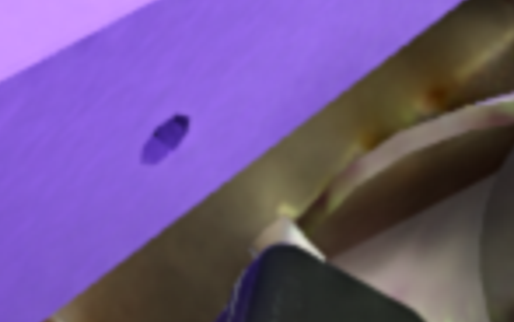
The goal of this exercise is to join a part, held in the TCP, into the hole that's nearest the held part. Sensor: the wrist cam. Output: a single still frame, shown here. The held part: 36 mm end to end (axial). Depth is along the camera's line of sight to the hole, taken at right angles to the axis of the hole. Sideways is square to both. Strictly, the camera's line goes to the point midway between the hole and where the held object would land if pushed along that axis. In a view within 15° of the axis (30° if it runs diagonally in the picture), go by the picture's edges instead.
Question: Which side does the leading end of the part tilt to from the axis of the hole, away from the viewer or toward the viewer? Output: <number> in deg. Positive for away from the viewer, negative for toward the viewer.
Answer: -5
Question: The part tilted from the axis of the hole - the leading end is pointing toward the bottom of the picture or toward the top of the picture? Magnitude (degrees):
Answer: Up, 7 deg
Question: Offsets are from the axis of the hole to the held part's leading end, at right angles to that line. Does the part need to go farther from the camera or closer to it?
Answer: Closer to the camera, by 1.8 mm.
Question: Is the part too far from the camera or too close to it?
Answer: Too far from the camera, by 1.8 mm.
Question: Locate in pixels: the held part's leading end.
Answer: (268, 233)
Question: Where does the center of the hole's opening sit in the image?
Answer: (165, 140)
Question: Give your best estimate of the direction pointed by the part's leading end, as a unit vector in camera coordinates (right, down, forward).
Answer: [-0.69, -0.67, 0.29]
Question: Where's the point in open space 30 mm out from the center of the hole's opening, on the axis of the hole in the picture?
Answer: (352, 304)
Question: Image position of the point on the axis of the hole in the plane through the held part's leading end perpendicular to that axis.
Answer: (266, 228)
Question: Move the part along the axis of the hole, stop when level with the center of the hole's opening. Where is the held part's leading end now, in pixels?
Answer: (168, 146)
